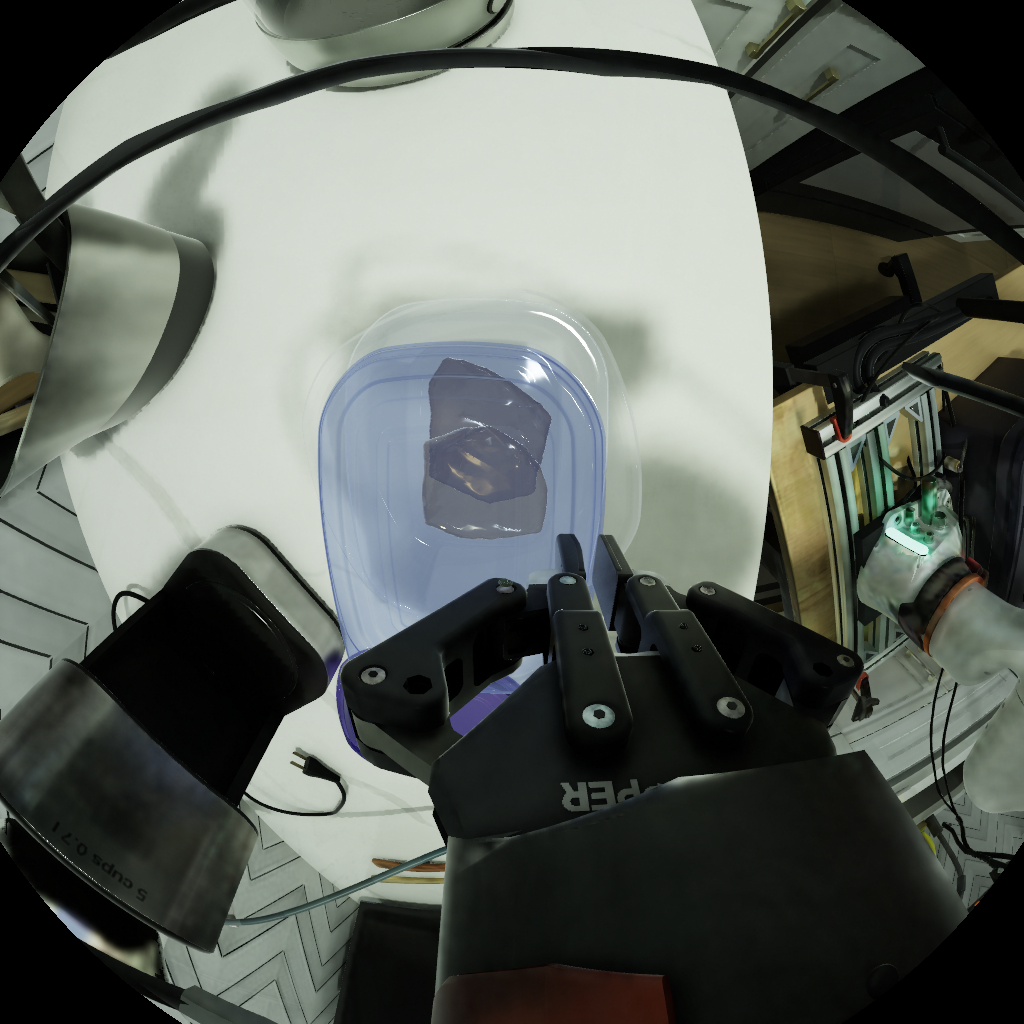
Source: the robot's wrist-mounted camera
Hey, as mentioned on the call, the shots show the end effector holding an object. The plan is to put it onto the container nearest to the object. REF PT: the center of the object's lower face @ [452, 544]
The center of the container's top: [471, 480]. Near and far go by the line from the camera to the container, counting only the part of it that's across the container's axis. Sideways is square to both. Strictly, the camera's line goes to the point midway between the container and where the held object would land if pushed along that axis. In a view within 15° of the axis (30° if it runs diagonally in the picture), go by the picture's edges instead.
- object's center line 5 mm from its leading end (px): [450, 549]
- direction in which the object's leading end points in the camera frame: [0.08, -0.33, 0.94]
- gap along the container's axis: 1.6 cm
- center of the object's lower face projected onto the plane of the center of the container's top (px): [457, 529]

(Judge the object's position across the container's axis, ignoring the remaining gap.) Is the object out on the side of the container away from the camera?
Yes

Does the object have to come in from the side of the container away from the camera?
Yes

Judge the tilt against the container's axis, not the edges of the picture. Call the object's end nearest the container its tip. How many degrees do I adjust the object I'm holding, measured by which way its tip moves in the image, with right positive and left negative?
-4.3°

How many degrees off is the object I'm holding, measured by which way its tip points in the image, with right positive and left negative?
4.3°

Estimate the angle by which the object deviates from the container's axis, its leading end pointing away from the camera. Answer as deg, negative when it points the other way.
0.2
